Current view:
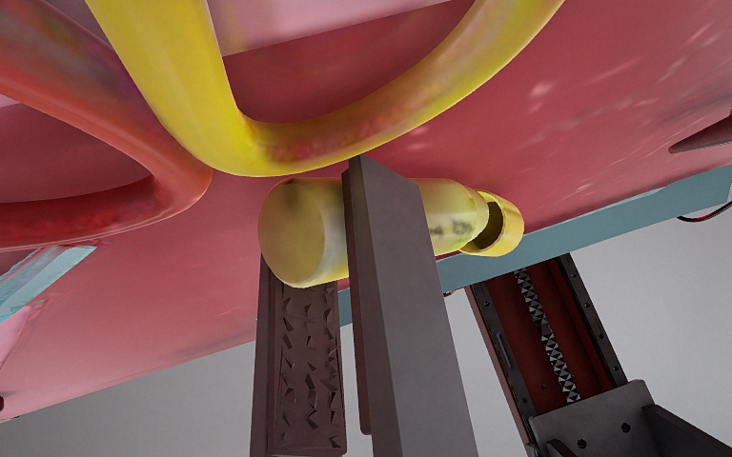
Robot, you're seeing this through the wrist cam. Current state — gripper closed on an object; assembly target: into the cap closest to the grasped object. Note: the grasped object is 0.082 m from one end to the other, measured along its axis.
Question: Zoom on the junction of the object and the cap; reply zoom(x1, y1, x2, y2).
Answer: zoom(410, 150, 540, 280)
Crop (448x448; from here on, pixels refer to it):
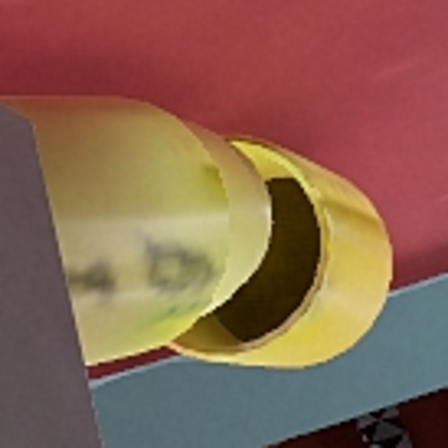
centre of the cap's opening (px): (221, 246)
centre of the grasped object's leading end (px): (192, 217)
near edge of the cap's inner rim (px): (316, 275)
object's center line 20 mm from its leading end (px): (92, 228)
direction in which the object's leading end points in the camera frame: [0.63, -0.08, 0.78]
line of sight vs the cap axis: 19°
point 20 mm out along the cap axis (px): (152, 227)
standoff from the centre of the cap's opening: 8.5 mm
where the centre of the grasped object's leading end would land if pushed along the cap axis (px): (220, 225)
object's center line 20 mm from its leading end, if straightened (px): (118, 193)
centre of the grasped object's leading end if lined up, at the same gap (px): (193, 239)
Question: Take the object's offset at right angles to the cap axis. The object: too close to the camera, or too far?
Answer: Too far
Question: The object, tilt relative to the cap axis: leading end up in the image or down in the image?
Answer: up
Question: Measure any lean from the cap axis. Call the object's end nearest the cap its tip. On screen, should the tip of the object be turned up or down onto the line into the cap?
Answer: down
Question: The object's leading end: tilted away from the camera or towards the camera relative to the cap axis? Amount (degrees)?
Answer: towards, 5°
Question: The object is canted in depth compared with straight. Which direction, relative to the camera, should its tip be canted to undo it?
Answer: Away from the camera
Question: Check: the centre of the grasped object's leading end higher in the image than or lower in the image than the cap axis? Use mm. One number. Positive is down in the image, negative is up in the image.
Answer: -2.1
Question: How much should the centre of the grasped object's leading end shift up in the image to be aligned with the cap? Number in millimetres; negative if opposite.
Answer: -2.1
